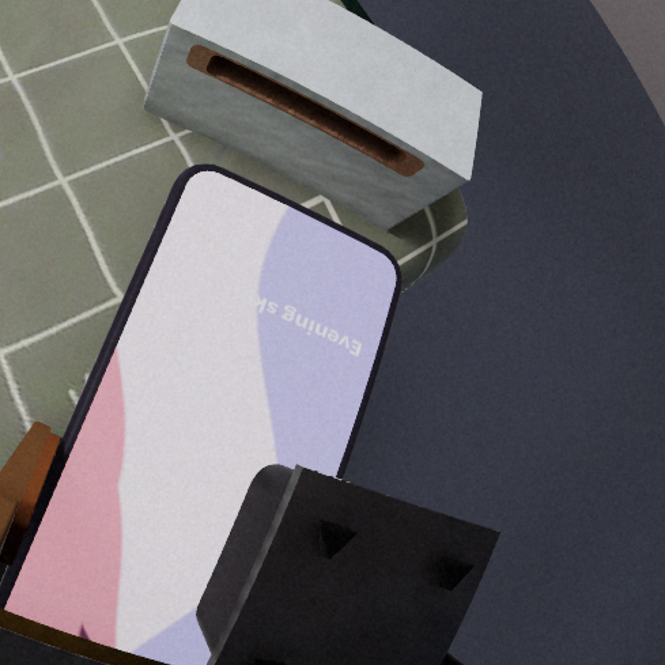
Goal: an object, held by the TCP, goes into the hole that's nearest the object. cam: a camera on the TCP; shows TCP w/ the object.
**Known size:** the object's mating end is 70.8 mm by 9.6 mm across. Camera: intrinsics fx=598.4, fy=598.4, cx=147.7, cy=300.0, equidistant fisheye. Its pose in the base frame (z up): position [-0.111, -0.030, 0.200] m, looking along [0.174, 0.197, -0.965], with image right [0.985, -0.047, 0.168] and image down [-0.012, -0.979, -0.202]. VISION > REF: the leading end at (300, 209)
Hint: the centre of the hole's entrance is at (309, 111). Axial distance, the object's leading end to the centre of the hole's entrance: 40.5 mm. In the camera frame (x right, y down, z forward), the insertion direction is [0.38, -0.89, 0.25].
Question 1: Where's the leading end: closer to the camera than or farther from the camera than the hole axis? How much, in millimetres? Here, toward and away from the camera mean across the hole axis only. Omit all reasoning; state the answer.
closer, 9 mm
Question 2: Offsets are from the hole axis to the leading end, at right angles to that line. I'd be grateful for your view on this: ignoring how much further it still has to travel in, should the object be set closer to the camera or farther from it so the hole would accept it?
farther
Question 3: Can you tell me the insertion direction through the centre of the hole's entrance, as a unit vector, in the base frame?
[0.43, 0.90, 0.00]
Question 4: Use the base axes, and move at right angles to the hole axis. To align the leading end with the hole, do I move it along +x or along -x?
-x
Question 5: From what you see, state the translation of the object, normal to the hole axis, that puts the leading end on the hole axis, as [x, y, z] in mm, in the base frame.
[-4.0, 1.9, -10.1]
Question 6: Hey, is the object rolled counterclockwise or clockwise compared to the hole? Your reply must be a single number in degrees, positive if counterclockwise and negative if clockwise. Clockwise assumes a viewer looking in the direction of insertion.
1.4
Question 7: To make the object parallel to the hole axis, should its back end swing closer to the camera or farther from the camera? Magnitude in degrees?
closer, 0.2°
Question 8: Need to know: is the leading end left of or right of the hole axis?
right
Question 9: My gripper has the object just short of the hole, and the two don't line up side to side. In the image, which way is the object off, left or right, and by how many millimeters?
Right, 7 mm
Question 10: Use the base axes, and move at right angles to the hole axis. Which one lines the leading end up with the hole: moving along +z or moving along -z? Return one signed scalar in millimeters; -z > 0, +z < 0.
10
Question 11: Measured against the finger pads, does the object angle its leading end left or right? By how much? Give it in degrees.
right, 1.5°
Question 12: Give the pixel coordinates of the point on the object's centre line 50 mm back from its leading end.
(241, 376)
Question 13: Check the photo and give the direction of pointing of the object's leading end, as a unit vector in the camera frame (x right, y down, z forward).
[0.38, -0.89, 0.25]
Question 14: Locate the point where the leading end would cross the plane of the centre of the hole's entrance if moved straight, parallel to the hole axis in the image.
(334, 102)
